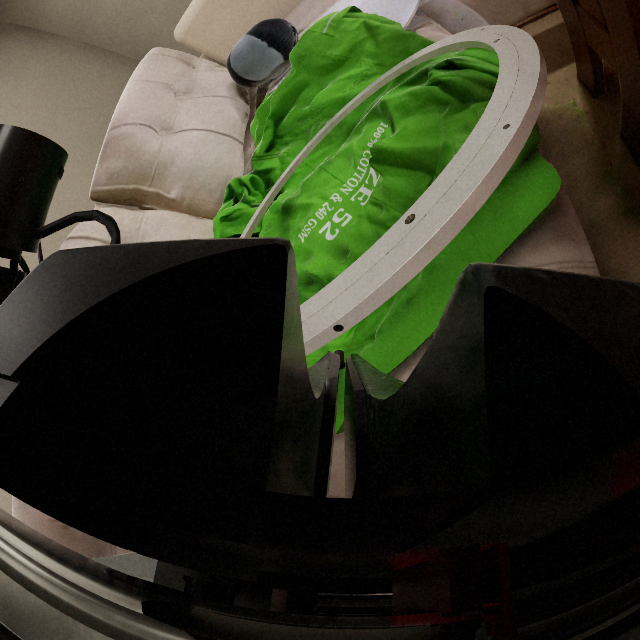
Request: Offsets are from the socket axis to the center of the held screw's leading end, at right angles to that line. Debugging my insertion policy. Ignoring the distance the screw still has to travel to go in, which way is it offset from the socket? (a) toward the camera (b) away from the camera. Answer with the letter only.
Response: b

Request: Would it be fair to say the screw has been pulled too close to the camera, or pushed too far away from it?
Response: pushed
